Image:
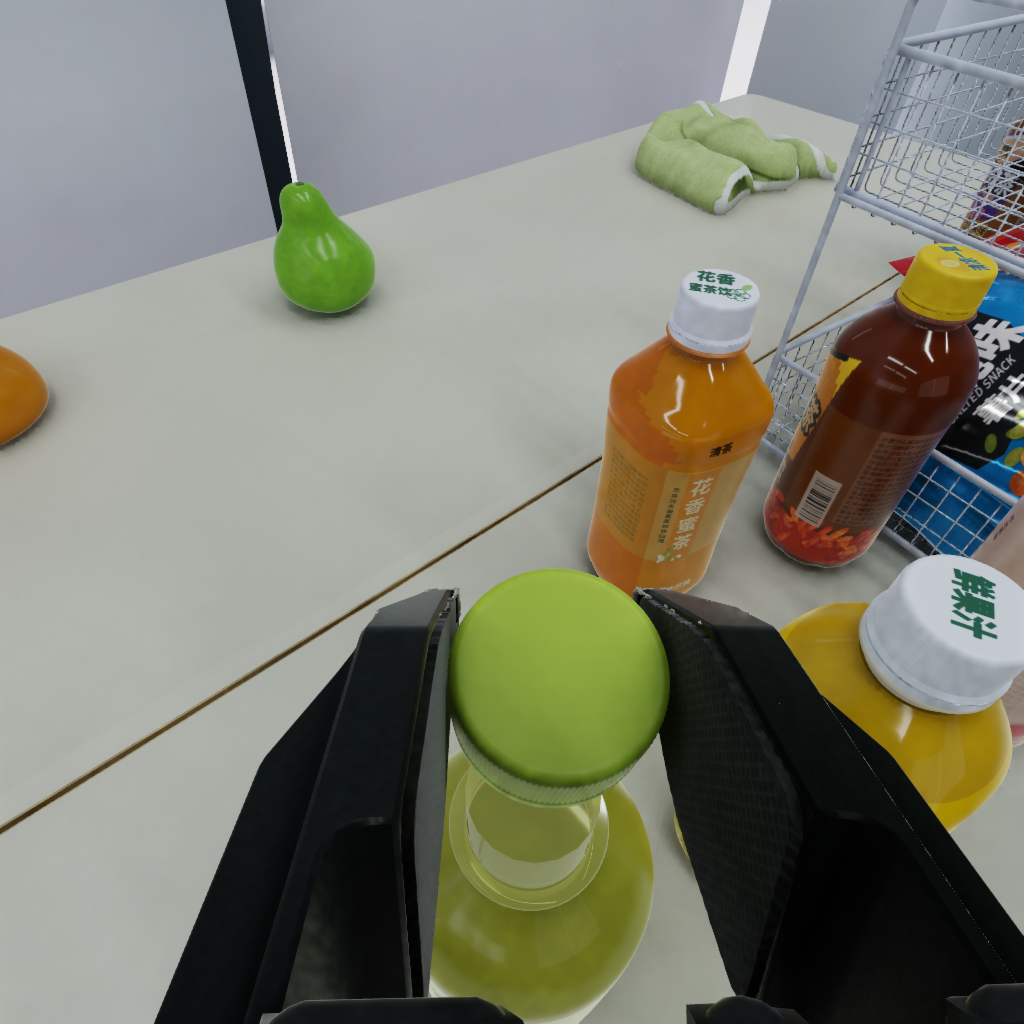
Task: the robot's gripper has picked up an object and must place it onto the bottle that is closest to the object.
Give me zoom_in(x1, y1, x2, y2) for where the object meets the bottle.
zoom_in(320, 520, 760, 960)
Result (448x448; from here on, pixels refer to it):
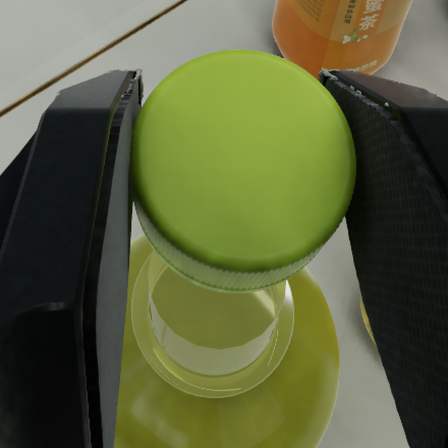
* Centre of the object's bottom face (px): x=233, y=186
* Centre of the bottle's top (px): x=217, y=273
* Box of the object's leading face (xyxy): [134, 94, 331, 293]
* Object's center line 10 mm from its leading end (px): x=238, y=167
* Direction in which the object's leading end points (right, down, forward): [-0.03, 0.51, 0.86]
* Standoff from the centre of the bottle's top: 26.8 mm
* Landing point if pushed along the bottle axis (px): x=223, y=255
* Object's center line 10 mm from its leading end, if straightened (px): x=238, y=152
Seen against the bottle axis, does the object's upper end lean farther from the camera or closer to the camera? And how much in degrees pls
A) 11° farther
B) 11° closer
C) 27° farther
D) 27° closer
B
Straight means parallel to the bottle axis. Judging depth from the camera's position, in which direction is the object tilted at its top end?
Toward the camera's position
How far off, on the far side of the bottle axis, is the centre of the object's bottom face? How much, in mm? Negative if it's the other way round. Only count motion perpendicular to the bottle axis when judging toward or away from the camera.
3.2
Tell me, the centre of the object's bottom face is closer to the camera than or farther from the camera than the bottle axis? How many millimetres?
3.2 mm farther
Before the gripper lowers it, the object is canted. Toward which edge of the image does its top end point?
Right
